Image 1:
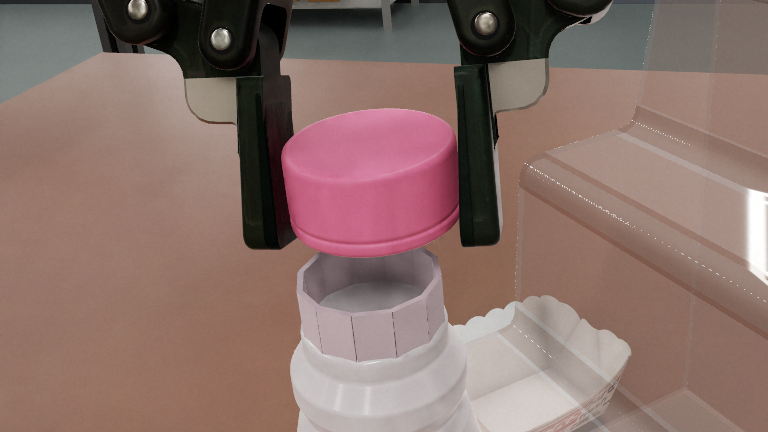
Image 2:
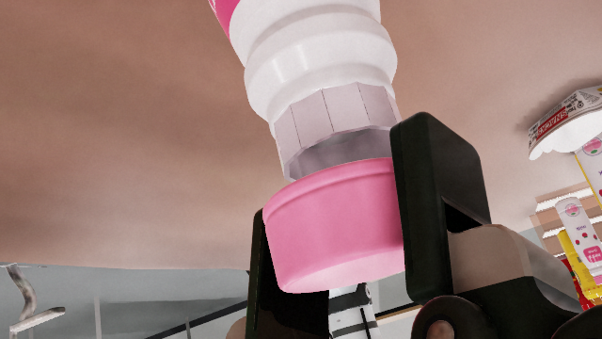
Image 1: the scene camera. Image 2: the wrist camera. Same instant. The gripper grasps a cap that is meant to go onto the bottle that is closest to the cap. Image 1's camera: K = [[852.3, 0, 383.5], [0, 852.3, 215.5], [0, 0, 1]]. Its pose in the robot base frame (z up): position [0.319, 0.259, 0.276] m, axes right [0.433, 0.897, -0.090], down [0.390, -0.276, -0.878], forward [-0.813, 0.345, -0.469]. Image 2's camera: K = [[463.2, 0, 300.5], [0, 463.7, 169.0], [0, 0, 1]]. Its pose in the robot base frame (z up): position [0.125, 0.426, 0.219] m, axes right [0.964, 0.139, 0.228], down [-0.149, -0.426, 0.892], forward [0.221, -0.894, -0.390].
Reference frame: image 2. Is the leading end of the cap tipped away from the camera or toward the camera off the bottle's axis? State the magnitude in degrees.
1 degree toward

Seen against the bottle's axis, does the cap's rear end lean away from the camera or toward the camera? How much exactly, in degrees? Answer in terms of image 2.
1 degree away

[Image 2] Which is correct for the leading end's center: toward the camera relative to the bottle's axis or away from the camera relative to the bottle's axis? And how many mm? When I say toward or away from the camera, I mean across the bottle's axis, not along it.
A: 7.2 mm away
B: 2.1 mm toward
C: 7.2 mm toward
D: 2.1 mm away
C

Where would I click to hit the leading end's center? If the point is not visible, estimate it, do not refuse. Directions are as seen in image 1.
x=377, y=215

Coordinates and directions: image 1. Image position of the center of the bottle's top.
x=368, y=273

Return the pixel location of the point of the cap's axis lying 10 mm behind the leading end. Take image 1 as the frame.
x=372, y=176

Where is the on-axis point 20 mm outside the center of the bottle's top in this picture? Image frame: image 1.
x=359, y=196

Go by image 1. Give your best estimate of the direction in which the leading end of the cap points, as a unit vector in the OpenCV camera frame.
[0.11, 0.88, 0.47]

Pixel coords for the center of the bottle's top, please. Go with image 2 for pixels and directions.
x=345, y=159

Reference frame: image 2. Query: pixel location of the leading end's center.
x=342, y=193

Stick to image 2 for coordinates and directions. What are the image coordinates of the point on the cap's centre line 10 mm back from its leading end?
x=354, y=233

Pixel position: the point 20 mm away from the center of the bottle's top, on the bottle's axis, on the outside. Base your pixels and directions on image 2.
x=367, y=231

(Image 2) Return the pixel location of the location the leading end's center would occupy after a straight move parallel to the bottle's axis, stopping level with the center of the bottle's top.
x=331, y=151

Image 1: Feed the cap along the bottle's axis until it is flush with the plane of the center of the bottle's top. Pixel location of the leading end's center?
x=381, y=256

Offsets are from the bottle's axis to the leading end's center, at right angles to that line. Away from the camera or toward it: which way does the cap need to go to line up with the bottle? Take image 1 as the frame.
toward

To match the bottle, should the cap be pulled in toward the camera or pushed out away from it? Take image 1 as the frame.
Pulled in
